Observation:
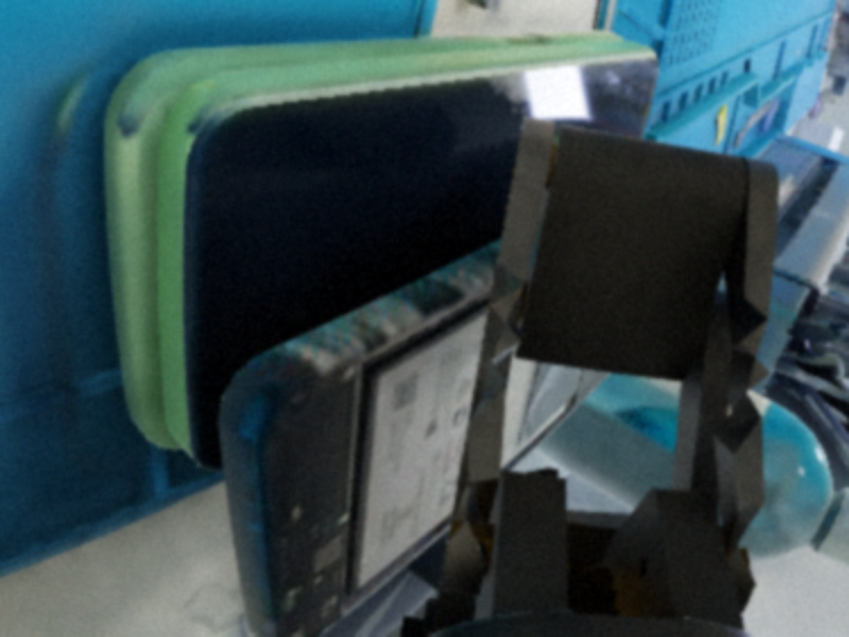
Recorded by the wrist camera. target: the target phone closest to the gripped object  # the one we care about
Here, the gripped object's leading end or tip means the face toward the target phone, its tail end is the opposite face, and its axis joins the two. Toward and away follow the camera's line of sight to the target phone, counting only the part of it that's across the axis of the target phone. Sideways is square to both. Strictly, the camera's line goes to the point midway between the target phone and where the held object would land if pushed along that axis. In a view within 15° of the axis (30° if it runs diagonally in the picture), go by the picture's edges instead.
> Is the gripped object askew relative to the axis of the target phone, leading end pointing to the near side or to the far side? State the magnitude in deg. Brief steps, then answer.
If it were straight, the gripped object would be seen about 68° from end-on
It's seen about 69° from end-on
Its tail end leans 69 - 68 = 1° to the far side, so its leading end points to the near side
Answer: Near side, 1 degree

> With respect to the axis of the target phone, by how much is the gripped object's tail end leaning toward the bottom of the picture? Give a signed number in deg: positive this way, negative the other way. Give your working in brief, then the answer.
Leading end at [508, 350]
10 mm back along its center line: [543, 368]
If it were straight, that would be at [542, 370]
The difference has a component of 1.7 px toward the top of the picture
At about 4.15 px/mm, that's 1.7 / 4.15 = 0.4 mm
Its tail end leans asin(0.4 / 10) = 2° that way, so its leading end points toward the bottom of the picture
Answer: -2

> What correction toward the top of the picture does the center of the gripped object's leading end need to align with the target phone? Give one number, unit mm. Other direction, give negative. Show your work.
Leading end at [508, 350], target phone at [493, 219]
Gap along the axis ≈ 14.4 mm
Pushed straight on, it lands at [462, 323]
Its miss has a component of 106.4 px toward the bottom of the picture
Scale that way ≈ 4.06 px/mm
Offset = 106.4 / 4.06 = 26.2 mm
Answer: 26.2

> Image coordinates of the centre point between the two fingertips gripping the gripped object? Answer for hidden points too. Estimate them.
[545, 331]

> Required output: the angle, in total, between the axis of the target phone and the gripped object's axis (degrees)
3 degrees
